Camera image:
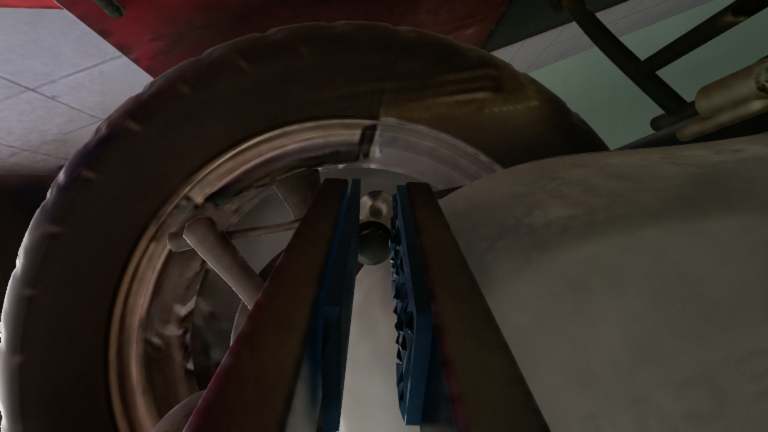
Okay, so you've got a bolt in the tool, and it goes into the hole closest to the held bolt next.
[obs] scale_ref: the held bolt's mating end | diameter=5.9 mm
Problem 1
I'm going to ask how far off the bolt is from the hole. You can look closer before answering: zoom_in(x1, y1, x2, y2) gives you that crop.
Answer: zoom_in(300, 170, 400, 270)
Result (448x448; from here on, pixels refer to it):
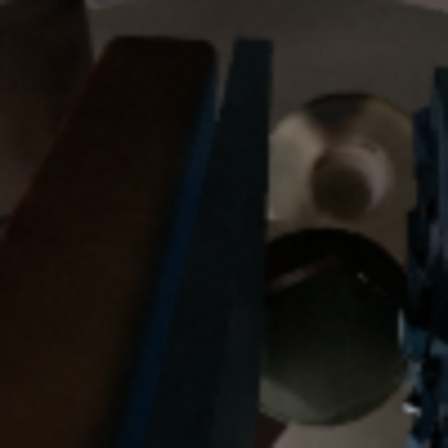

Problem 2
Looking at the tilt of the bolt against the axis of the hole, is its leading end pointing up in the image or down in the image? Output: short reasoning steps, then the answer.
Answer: Leading end at (271, 255)
30 mm back along its center line: (313, 315)
If it were straight, that would be at (268, 238)
The difference has a component of 77.1 px down in the image
At about 16.04 px/mm, that's 77.1 / 16.04 = 4.8 mm
Its rear end leans asin(4.8 / 30) = 9° that way, so its leading end points up in the image
Answer: Up

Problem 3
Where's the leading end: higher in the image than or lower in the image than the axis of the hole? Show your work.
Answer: Leading end at (271, 255), hole at (349, 180)
Gap along the axis ≈ 5.9 mm
Pushed straight in, it lands at (271, 257)
Its miss has a component of 78.2 px down in the image
Scale that way ≈ 11.96 px/mm
Offset = 78.2 / 11.96 = 6.5 mm
Answer: Lower

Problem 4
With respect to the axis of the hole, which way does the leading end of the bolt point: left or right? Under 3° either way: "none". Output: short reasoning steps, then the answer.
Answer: Leading end at (271, 255)
30 mm back along its center line: (313, 315)
If it were straight, that would be at (268, 238)
The difference has a component of 44.7 px right
At about 16.05 px/mm, that's 44.7 / 16.05 = 2.8 mm
Its rear end leans asin(2.8 / 30) = 5° that way, so its leading end points left
Answer: Left

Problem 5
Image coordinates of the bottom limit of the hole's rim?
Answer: (349, 219)

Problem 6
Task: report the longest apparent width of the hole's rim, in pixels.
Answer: 78 px

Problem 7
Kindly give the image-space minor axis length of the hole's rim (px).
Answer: 76 px

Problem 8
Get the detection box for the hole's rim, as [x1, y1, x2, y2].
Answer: [310, 141, 388, 218]

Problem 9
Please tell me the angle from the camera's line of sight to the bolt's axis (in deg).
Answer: 9°

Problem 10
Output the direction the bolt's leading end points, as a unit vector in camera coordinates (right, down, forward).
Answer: [-0.15, -0.10, 0.98]
